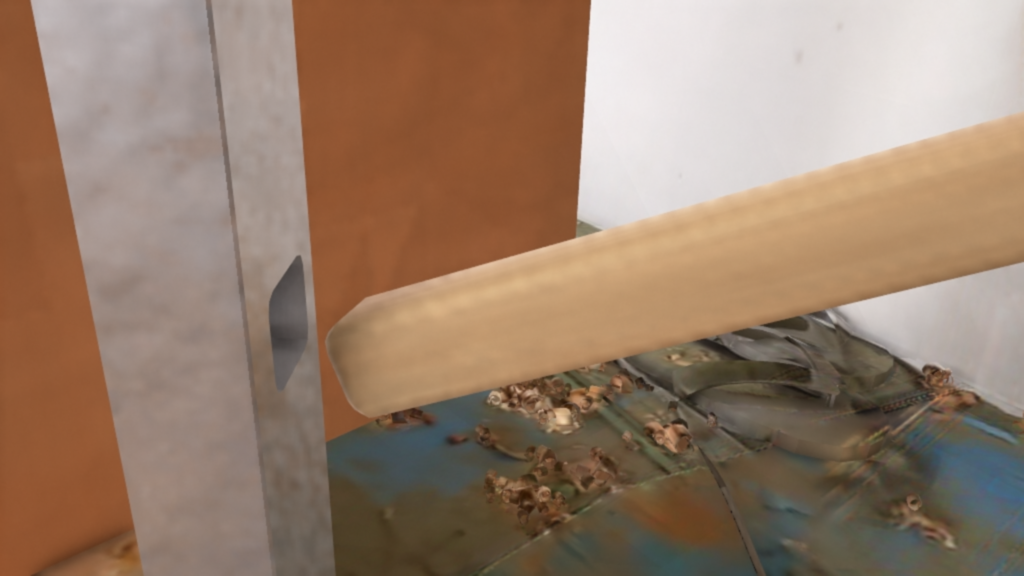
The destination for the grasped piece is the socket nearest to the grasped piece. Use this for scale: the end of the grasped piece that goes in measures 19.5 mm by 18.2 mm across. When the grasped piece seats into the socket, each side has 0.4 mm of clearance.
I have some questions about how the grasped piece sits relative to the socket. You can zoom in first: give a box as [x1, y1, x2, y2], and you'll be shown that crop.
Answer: [210, 76, 710, 576]
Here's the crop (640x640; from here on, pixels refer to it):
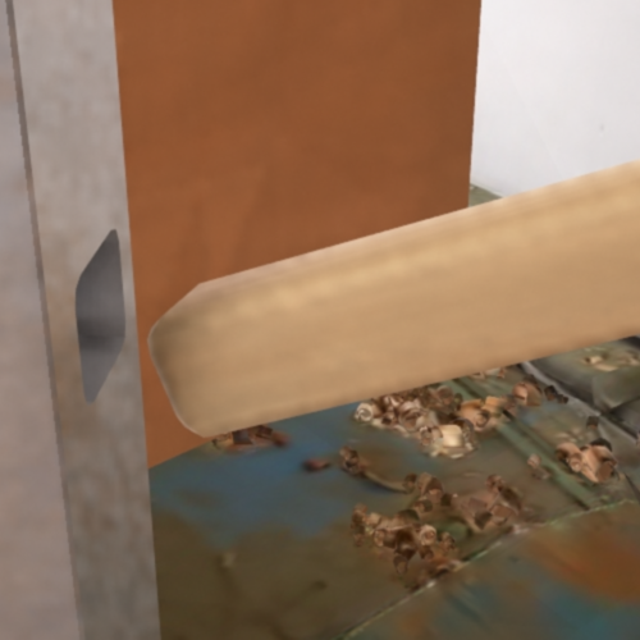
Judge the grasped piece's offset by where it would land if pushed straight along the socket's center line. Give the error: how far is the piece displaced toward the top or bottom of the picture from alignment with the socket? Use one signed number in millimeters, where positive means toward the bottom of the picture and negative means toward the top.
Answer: +5.9 mm
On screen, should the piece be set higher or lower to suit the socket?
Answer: higher
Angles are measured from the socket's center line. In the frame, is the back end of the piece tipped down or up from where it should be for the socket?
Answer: up
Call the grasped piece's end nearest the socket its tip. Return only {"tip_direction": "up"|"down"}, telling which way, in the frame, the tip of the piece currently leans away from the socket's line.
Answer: {"tip_direction": "down"}
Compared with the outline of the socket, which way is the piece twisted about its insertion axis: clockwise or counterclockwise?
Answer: It's twisted clockwise.
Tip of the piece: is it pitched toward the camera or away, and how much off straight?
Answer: Away, 19°
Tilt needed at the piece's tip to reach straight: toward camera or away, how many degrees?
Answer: Toward, 19°
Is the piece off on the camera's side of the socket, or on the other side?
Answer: the other side
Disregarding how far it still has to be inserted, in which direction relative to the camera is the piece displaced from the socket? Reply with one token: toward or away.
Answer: away
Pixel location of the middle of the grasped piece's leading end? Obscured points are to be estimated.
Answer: (187, 362)
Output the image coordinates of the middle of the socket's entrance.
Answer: (102, 315)
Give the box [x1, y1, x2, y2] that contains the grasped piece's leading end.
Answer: [136, 287, 231, 443]
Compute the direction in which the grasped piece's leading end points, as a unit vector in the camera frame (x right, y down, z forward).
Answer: [-0.91, 0.25, 0.33]
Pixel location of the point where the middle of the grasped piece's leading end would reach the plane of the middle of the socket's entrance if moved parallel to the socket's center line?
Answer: (117, 358)
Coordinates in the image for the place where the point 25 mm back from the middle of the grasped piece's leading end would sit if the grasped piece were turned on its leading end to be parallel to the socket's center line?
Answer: (363, 373)
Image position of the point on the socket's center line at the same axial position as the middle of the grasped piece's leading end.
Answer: (176, 319)
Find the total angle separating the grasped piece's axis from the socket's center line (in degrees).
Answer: 25°
